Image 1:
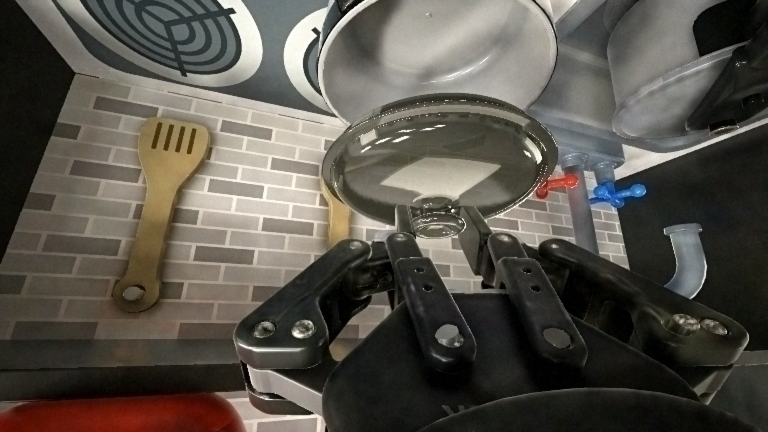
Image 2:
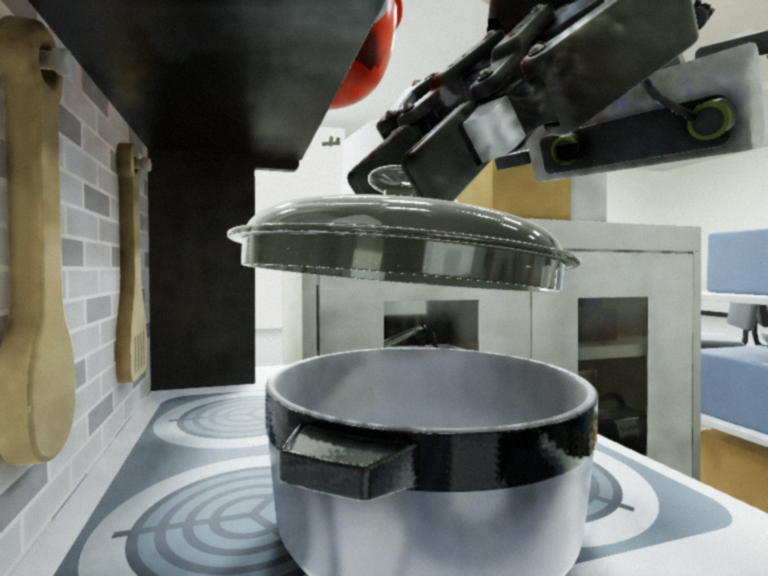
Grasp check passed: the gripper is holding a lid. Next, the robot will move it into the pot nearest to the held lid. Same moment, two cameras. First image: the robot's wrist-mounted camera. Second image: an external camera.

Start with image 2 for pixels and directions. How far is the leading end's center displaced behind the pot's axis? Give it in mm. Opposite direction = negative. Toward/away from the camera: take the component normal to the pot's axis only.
-12
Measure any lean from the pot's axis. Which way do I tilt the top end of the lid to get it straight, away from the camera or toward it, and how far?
Toward the camera, 3 degrees
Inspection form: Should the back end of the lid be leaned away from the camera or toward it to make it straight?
The back end should be leaned 3° toward the camera.
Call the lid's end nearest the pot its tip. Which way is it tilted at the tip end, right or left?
left
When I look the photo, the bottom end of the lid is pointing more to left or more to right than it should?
left
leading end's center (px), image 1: (432, 166)
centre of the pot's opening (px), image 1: (430, 90)
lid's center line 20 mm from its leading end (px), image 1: (434, 198)
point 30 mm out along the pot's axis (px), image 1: (432, 138)
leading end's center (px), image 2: (399, 279)
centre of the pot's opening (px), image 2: (425, 374)
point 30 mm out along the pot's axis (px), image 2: (426, 300)
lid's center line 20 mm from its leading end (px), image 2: (404, 226)
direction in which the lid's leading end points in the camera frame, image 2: [-0.09, 1.00, 0.00]
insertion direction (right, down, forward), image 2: [0.00, 1.00, 0.04]
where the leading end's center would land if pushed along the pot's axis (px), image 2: (398, 381)
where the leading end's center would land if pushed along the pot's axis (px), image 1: (431, 108)
